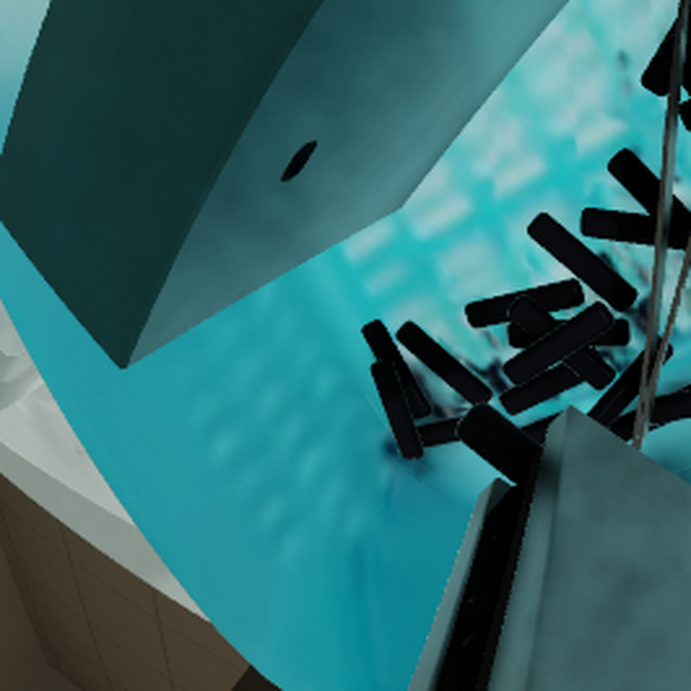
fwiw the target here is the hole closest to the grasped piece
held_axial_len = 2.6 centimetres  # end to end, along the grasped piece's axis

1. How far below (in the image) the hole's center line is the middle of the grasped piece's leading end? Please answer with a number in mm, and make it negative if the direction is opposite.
+8
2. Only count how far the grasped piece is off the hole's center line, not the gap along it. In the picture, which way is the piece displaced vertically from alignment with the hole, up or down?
Down
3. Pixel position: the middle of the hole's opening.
[299, 161]
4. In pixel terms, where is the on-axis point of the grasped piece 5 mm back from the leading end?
[500, 443]
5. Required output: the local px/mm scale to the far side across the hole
2.9
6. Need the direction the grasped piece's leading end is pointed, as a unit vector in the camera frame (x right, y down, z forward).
[-0.77, -0.63, 0.04]
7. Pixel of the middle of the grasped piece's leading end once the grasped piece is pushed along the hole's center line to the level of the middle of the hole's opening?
[250, 213]
